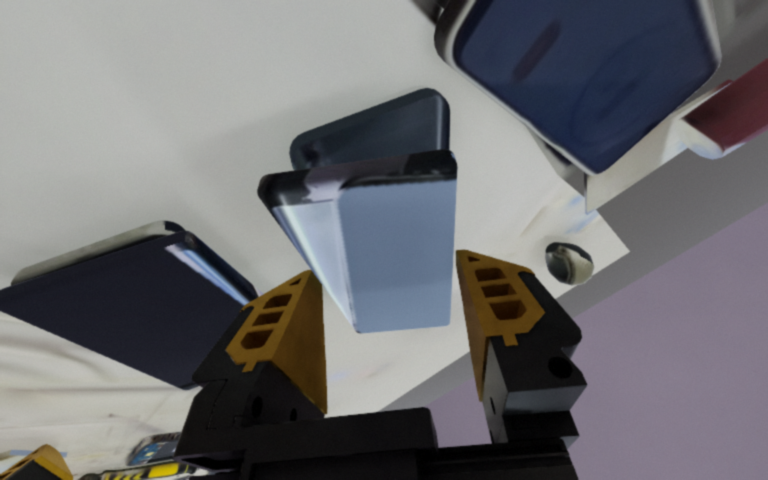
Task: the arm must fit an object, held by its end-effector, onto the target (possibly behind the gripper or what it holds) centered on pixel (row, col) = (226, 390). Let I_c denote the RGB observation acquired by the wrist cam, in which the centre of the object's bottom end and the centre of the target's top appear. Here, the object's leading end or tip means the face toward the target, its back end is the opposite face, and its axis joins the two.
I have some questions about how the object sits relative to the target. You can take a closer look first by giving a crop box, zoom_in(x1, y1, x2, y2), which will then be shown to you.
zoom_in(110, 0, 520, 410)
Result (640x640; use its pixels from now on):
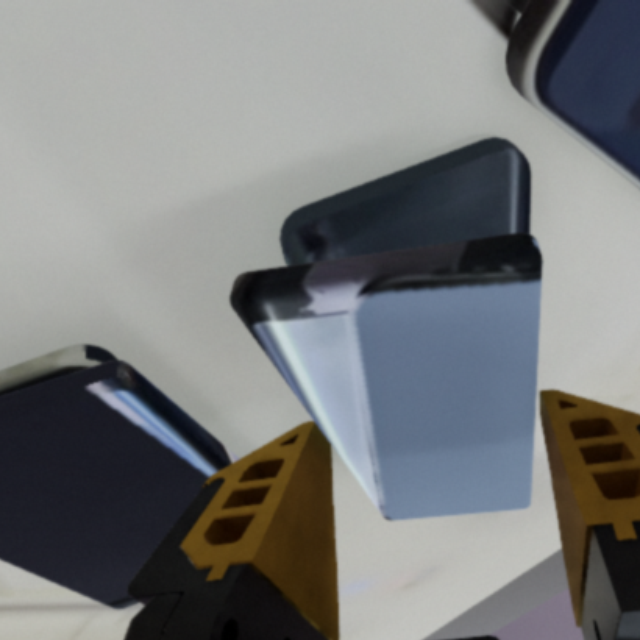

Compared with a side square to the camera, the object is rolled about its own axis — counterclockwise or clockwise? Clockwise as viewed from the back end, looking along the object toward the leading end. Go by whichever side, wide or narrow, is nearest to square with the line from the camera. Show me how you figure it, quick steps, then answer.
Across its leading end, its midline runs from [322, 426] to [530, 401]
Square to the camera, that would run from [318, 419] to [529, 408]
So it's rolled about 7° counterclockwise
Answer: counterclockwise

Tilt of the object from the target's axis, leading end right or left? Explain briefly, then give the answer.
Leading end at [424, 414]
10 mm back along its center line: [425, 440]
If it were straight, that would be at [433, 438]
The difference has a component of 8.4 px left
At about 3.17 px/mm, that's 8.4 / 3.17 = 2.6 mm
Its back end leans asin(2.6 / 10) = 15° that way, so its leading end points right
Answer: right
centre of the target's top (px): [437, 353]
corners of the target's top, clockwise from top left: [266, 227], [534, 143], [527, 419], [382, 472]
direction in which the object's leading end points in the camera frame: [-0.05, -0.78, 0.62]
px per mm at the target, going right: 2.8
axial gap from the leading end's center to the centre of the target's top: 22.8 mm
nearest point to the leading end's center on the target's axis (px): [459, 402]
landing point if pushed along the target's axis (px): [404, 364]
